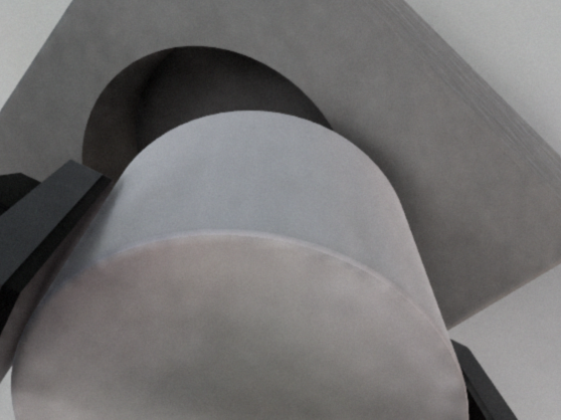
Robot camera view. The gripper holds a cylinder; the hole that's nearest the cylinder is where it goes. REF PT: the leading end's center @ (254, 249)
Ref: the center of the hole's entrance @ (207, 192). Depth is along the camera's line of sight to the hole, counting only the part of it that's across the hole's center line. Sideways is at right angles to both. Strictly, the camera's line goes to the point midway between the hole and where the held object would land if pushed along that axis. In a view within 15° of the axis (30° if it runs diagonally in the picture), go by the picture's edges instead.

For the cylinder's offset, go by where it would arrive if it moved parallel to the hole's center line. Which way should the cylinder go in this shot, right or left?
It should go left.

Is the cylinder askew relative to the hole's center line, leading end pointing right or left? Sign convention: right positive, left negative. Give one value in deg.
-14
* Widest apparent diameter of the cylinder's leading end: 301 px
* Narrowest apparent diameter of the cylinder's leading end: 254 px
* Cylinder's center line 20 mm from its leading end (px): (245, 328)
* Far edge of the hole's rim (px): (141, 279)
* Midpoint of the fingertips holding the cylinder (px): (244, 316)
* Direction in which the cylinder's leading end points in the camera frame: [0.07, -0.38, 0.92]
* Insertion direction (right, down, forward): [0.32, -0.31, 0.89]
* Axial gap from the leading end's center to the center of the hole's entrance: 9.9 mm
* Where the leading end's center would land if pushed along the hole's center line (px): (270, 223)
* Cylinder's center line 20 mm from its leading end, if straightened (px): (210, 317)
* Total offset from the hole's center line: 14.2 mm
